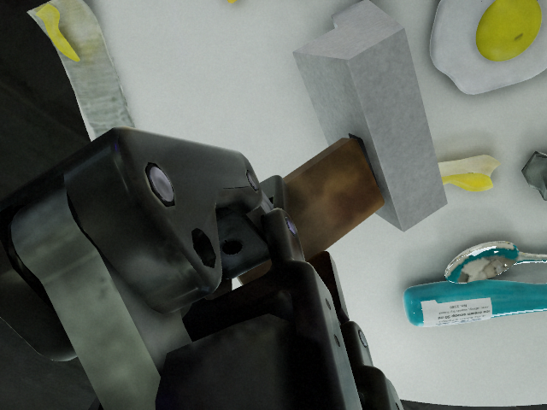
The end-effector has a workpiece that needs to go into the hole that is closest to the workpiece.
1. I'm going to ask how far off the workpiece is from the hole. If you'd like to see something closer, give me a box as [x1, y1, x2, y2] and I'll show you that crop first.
[250, 100, 400, 250]
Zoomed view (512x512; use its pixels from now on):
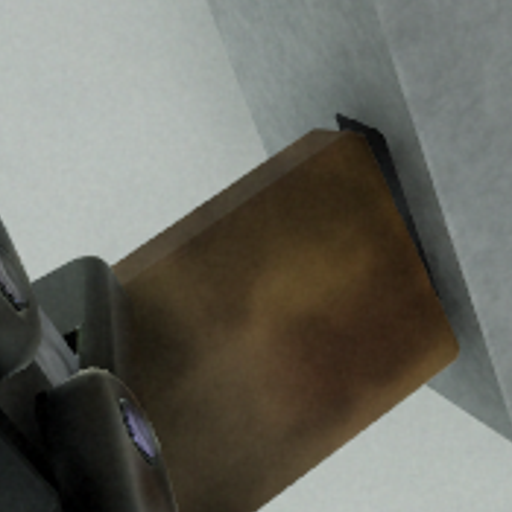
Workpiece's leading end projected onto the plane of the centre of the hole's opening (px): [409, 230]

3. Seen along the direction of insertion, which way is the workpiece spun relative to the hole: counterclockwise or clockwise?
It's spun counterclockwise.

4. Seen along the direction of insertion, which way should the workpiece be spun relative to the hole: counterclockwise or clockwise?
It should be spun clockwise.

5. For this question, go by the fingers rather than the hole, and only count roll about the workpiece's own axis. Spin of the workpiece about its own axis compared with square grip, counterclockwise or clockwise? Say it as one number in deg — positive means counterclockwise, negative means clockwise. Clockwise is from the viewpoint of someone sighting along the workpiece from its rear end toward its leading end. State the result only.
-1

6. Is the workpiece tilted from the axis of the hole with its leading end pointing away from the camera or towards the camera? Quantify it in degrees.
Away, 6 degrees

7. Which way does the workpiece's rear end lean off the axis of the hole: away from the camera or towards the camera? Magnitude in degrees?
Towards, 6 degrees

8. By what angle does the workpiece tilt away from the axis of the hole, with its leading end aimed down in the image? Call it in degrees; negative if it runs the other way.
-4

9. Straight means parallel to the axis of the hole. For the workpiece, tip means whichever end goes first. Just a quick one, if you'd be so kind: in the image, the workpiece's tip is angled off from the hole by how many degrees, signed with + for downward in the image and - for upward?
-4°

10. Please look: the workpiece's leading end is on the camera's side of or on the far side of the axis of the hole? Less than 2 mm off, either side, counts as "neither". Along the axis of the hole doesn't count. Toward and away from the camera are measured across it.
Camera's side

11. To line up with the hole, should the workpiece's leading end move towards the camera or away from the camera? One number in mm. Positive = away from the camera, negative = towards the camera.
4
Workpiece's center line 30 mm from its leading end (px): [201, 378]
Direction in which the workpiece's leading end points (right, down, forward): [0.79, -0.56, 0.24]
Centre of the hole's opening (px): [398, 237]
